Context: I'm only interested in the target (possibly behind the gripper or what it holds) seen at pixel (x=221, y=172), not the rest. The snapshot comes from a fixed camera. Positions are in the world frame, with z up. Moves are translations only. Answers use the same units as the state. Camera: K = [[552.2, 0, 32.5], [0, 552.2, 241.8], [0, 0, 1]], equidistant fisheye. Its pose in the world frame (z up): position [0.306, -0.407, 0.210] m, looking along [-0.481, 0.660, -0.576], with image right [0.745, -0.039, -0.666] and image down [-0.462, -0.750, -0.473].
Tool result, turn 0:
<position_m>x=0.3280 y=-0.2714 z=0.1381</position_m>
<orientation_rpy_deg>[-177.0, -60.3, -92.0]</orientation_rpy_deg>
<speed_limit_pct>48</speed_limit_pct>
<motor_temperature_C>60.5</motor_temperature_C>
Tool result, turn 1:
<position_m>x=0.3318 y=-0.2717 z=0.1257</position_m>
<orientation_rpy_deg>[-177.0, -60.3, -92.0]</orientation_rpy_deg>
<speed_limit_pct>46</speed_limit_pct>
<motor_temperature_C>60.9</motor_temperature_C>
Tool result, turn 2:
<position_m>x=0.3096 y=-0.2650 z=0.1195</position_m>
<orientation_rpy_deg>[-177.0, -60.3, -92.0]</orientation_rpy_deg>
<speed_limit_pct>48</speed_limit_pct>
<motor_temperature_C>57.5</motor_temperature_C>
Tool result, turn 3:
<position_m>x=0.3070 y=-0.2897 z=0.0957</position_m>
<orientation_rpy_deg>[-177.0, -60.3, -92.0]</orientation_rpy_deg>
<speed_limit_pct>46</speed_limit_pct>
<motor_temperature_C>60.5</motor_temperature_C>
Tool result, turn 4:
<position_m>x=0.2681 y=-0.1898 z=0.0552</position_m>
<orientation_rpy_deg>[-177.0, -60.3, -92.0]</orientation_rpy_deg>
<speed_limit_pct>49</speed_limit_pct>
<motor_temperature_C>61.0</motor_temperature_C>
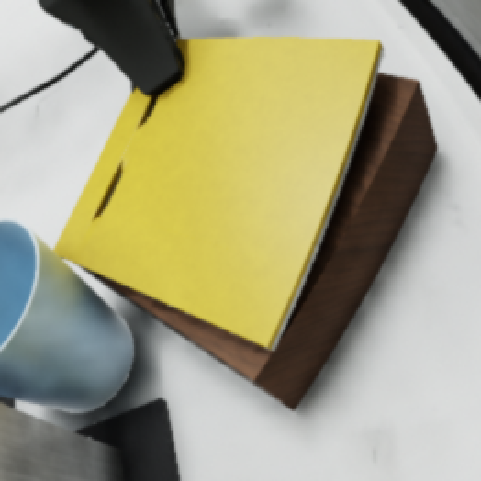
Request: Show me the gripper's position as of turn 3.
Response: x=0.3070 y=-0.2897 z=0.0957
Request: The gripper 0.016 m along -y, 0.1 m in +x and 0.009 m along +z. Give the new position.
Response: x=0.3681 y=-0.2058 z=0.0642
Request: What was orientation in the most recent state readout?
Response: [-177.0, -60.3, -92.0]
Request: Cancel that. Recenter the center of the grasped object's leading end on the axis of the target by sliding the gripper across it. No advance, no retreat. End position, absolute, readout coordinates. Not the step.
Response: x=0.2688 y=-0.1888 z=0.0552
